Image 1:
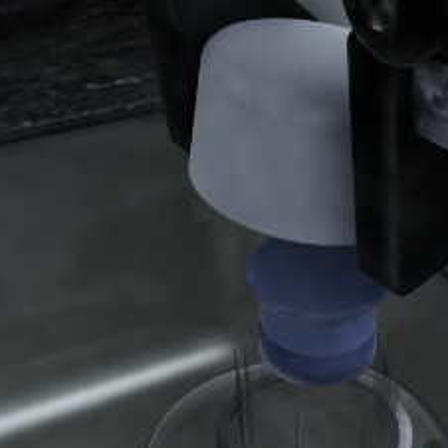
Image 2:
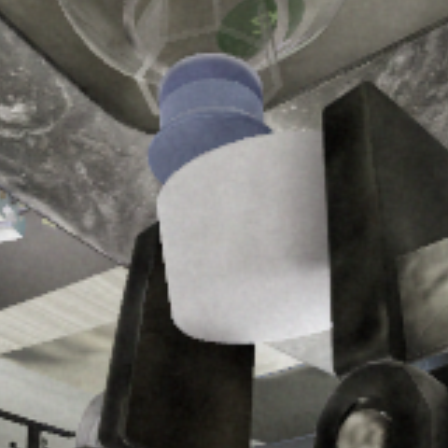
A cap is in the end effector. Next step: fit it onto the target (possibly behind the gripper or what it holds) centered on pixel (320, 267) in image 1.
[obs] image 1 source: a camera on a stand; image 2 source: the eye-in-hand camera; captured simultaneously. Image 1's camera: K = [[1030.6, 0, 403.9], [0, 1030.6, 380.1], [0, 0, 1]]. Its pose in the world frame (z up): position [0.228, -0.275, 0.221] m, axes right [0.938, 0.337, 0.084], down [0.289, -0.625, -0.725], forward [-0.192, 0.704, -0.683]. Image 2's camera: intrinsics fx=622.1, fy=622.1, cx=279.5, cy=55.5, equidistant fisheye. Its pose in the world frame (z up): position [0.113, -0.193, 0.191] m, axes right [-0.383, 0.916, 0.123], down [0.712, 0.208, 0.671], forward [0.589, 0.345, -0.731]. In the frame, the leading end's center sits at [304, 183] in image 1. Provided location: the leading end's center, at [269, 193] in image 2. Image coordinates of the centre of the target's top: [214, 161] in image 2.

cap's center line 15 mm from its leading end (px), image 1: [321, 83]
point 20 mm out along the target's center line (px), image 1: [324, 141]
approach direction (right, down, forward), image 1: [-0.08, 0.73, 0.68]
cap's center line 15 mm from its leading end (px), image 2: [291, 291]
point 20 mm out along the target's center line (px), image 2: [223, 276]
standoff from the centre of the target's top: 9 mm
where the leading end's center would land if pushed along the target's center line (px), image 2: [263, 146]
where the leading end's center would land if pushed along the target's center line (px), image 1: [303, 235]

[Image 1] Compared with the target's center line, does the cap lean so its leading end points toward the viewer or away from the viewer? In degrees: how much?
toward, 4°

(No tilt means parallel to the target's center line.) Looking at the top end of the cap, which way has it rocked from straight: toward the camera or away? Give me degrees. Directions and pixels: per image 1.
Away from the camera, 4°

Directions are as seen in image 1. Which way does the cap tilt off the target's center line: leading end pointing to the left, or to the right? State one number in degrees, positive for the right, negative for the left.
-8

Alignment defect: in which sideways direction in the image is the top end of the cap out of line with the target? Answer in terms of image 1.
Right

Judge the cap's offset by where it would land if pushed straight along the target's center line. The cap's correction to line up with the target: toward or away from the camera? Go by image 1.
Toward

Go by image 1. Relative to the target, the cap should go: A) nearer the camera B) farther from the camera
A

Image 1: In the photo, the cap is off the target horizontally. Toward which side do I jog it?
The right side

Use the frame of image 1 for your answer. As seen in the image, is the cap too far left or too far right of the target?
Too far left
